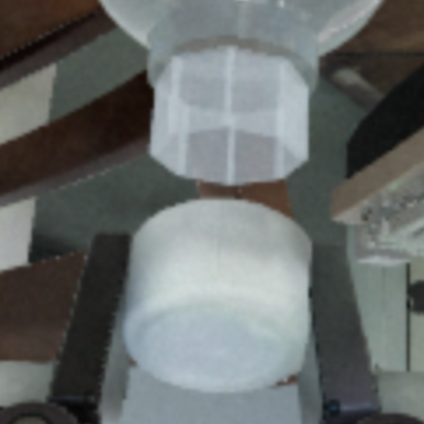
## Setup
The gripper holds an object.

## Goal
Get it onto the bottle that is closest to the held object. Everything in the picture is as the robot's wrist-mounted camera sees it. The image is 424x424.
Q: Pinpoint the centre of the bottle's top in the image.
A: (227, 156)

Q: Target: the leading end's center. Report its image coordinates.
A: (222, 260)

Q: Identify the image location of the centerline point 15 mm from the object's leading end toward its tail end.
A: (219, 338)

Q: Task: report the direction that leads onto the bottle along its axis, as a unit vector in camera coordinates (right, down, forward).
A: [0.04, -0.92, 0.40]

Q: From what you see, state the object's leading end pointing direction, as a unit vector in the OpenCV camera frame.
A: [0.01, -0.68, 0.73]

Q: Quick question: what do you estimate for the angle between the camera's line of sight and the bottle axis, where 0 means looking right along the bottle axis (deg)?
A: 67°

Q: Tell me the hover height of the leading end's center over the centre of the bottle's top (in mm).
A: 14.2 mm

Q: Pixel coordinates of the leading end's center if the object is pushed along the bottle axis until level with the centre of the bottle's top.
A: (226, 178)

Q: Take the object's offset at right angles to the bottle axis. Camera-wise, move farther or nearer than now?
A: Nearer

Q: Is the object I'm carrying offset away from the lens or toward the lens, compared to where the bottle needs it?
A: It's offset away from the lens.

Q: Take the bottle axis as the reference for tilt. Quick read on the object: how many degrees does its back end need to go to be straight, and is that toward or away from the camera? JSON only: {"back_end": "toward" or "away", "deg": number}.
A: {"back_end": "away", "deg": 23}

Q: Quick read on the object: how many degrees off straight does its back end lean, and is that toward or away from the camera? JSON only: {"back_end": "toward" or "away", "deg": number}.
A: {"back_end": "toward", "deg": 23}
